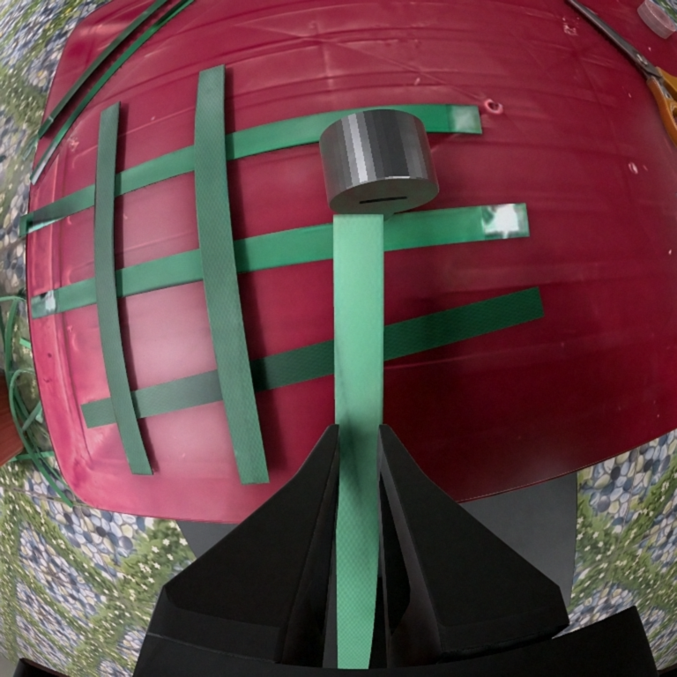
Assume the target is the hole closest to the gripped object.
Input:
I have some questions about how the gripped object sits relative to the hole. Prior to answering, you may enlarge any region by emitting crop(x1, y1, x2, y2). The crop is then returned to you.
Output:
crop(200, 100, 460, 360)
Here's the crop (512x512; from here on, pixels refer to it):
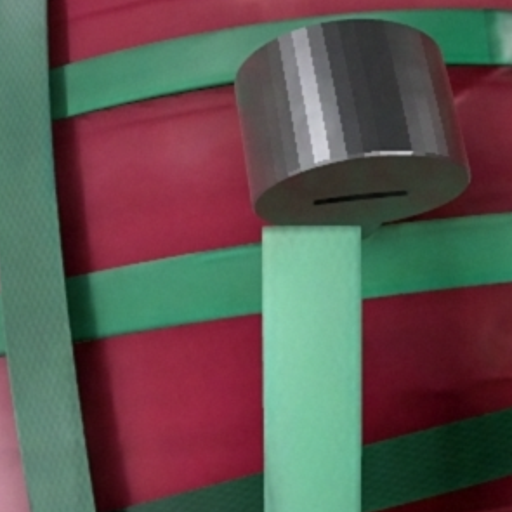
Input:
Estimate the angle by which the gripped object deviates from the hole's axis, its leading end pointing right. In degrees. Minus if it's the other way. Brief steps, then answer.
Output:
Leading end at (311, 226)
30 mm back along its center line: (313, 410)
If it were straight, that would be at (337, 408)
The difference has a component of 24.2 px left
At about 6.31 px/mm, that's 24.2 / 6.31 = 3.8 mm
Its tail end leans asin(3.8 / 30) = 7° that way, so its leading end points right
Final answer: +7
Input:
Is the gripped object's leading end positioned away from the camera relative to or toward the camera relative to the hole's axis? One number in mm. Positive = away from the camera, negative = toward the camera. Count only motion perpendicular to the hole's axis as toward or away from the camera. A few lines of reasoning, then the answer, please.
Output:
Leading end at (311, 226), hole at (362, 196)
Gap along the axis ≈ 8.9 mm
Pushed straight in, it lands at (303, 176)
Its miss has a component of 28.7 px toward the camera
Scale that way ≈ 1.86 px/mm
Offset = 28.7 / 1.86 = 15.4 mm
Final answer: -15.4
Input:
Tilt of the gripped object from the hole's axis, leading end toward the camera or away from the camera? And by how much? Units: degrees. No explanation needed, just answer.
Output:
Away, 1 deg
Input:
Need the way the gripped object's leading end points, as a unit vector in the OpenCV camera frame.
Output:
[-0.01, -1.00, -0.06]
